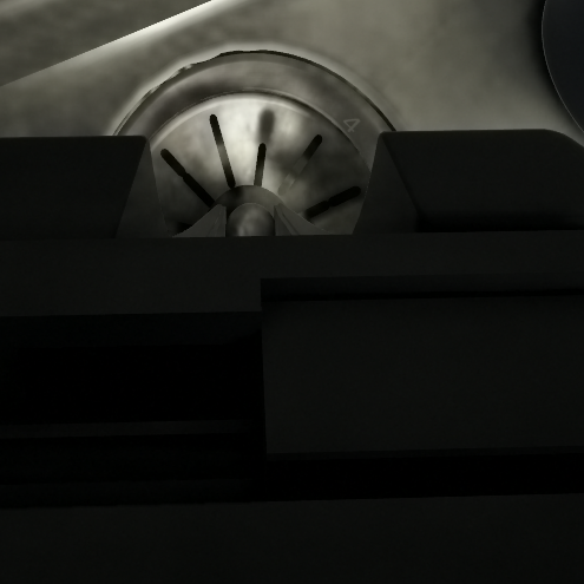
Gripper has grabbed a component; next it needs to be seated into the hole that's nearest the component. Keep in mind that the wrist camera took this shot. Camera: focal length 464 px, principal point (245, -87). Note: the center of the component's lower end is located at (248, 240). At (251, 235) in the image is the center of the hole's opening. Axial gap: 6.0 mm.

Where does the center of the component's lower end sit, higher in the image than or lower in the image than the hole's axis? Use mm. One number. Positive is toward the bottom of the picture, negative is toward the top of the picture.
0.3
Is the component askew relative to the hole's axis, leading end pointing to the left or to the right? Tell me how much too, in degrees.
left, 8 degrees
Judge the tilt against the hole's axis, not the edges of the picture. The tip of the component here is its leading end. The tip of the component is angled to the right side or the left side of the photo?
It is angled to the left side.
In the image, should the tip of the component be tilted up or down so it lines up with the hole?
up
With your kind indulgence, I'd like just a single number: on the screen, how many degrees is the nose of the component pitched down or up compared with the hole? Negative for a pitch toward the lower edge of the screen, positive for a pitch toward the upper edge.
-13°
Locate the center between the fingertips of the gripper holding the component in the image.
(247, 217)
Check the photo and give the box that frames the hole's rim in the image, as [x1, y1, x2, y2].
[73, 46, 447, 502]
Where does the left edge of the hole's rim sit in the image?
(74, 231)
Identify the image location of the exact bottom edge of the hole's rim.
(253, 502)
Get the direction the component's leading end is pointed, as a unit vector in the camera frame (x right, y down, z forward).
[-0.03, 0.61, 0.79]
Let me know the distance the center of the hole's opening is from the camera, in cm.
18.4 cm
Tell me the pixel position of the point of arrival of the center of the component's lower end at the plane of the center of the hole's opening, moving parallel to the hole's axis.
(250, 236)
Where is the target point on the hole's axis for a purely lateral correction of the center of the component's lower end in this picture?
(249, 239)
